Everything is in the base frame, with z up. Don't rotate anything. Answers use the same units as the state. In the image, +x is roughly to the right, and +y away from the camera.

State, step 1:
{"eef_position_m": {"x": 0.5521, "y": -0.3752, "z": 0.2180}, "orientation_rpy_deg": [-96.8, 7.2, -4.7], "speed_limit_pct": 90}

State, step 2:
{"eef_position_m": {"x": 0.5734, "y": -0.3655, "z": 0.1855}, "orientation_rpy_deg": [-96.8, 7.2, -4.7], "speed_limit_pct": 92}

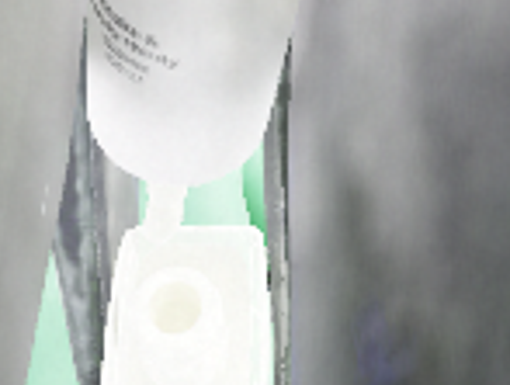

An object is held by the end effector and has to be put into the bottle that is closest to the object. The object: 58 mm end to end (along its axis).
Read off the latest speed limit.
92%
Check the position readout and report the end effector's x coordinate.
0.5734
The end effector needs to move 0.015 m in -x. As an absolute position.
{"x": 0.5584, "y": -0.3655, "z": 0.1855}
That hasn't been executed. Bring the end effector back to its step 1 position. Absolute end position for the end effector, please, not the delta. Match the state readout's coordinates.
{"x": 0.5521, "y": -0.3752, "z": 0.2180}
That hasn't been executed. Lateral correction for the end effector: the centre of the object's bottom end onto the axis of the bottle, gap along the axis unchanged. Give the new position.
{"x": 0.5733, "y": -0.3651, "z": 0.1855}
